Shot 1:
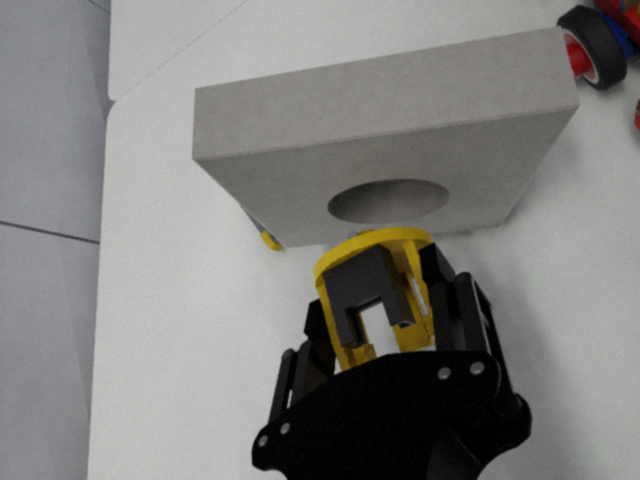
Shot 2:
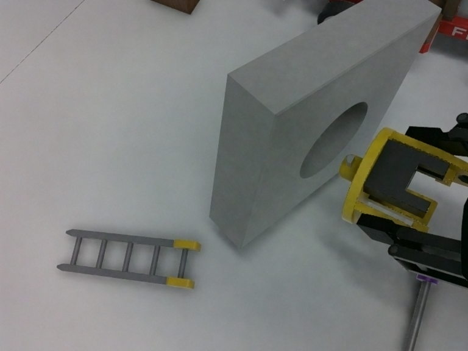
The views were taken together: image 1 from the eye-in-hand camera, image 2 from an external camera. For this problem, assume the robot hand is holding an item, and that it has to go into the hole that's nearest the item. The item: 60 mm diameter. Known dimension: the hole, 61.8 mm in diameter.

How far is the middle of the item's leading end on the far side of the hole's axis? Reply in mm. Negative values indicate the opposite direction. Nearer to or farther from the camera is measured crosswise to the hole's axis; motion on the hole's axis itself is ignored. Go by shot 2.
-11.4
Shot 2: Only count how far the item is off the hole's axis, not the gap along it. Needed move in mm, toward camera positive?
-11.4 mm
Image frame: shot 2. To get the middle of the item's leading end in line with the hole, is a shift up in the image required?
Yes
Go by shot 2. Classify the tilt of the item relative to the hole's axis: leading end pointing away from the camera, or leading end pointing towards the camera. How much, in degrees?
1.1° towards
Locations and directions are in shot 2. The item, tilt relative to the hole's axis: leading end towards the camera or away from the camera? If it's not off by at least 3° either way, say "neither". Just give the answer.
neither
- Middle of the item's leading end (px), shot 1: (364, 235)
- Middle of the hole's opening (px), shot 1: (387, 204)
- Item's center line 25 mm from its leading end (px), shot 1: (379, 280)
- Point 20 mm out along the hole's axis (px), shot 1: (391, 241)
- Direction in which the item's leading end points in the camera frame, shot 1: [-0.23, -0.85, 0.47]
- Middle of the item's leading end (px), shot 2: (343, 164)
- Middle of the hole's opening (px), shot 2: (334, 141)
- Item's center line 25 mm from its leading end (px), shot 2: (382, 181)
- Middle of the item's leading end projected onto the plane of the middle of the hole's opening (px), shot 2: (322, 146)
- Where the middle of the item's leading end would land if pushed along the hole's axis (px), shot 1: (362, 204)
